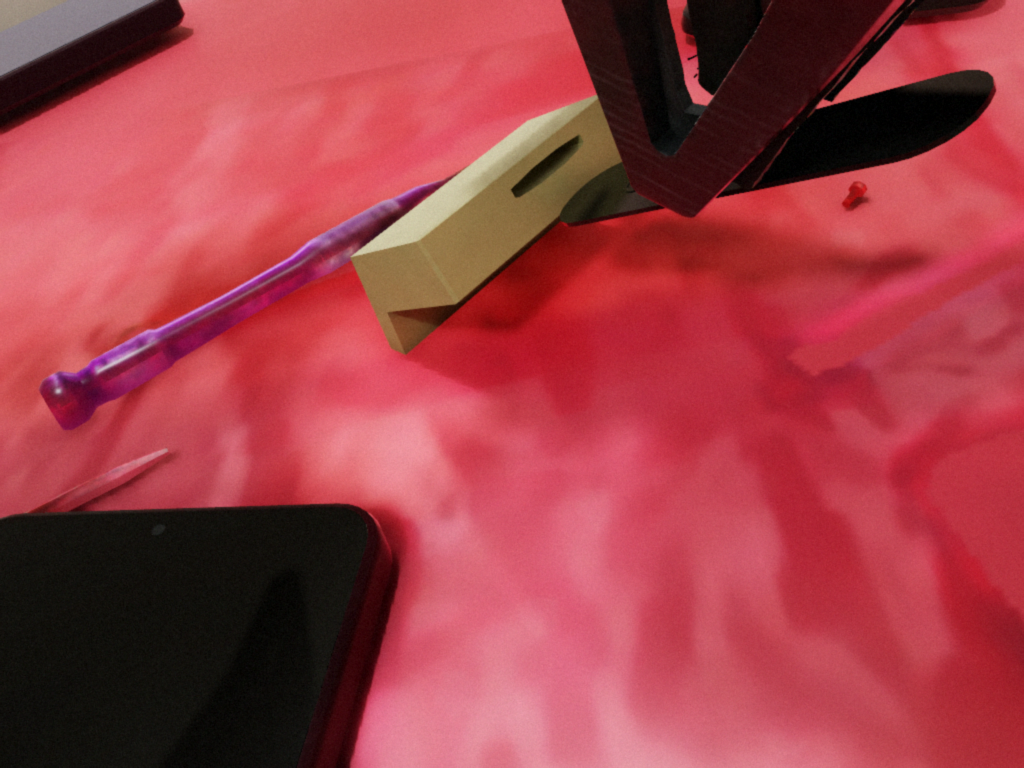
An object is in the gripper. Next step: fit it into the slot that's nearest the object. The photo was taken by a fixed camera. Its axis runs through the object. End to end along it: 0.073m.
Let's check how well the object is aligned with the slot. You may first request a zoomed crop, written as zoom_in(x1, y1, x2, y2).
zoom_in(450, 0, 930, 480)
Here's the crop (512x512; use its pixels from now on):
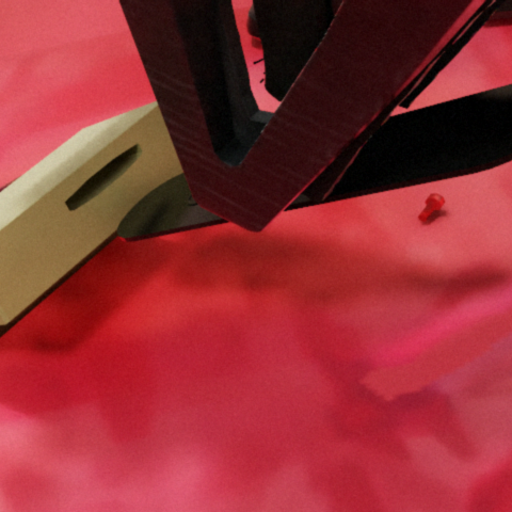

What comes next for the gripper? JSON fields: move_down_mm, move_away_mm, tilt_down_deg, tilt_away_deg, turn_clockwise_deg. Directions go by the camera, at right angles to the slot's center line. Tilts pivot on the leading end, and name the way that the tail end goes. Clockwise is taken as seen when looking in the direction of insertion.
{"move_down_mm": -6.7, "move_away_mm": -1.6, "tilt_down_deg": 0, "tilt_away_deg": -1, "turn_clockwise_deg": 0}

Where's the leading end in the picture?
(131, 213)

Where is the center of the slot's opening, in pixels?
(105, 177)

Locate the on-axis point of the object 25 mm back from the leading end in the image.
(242, 186)

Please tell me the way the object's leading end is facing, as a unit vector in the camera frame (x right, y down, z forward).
[-0.59, -0.01, 0.81]

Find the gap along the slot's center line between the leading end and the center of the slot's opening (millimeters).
2

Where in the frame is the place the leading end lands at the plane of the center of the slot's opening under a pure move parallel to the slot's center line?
(122, 215)

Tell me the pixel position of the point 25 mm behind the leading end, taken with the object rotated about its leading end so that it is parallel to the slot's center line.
(240, 186)
